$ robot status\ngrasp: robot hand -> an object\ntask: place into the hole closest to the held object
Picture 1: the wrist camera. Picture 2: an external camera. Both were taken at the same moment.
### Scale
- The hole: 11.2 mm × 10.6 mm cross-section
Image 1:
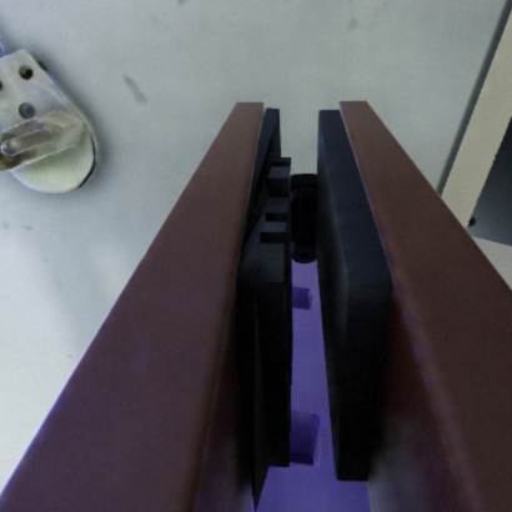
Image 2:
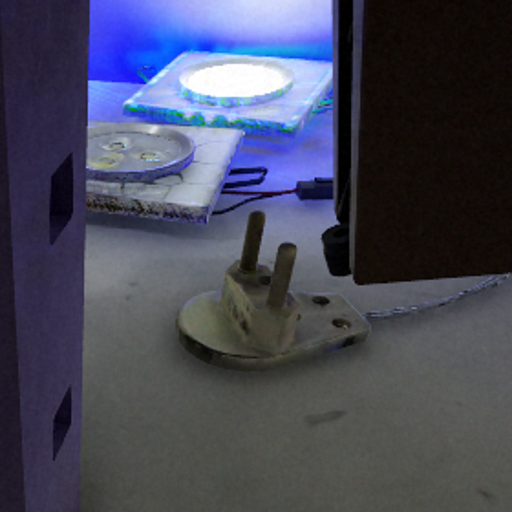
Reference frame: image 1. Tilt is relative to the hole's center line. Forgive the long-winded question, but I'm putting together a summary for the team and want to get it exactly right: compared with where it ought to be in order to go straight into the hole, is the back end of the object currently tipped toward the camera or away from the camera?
Toward
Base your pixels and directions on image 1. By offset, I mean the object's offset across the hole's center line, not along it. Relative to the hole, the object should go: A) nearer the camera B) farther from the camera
A
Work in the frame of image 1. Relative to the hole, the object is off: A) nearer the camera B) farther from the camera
B
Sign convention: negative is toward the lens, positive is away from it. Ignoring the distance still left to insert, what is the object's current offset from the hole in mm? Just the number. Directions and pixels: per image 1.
5.2
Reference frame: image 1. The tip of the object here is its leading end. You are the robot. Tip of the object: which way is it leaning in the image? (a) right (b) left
a
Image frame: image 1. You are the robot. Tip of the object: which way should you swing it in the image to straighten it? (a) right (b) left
b
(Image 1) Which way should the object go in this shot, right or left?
It should go right.
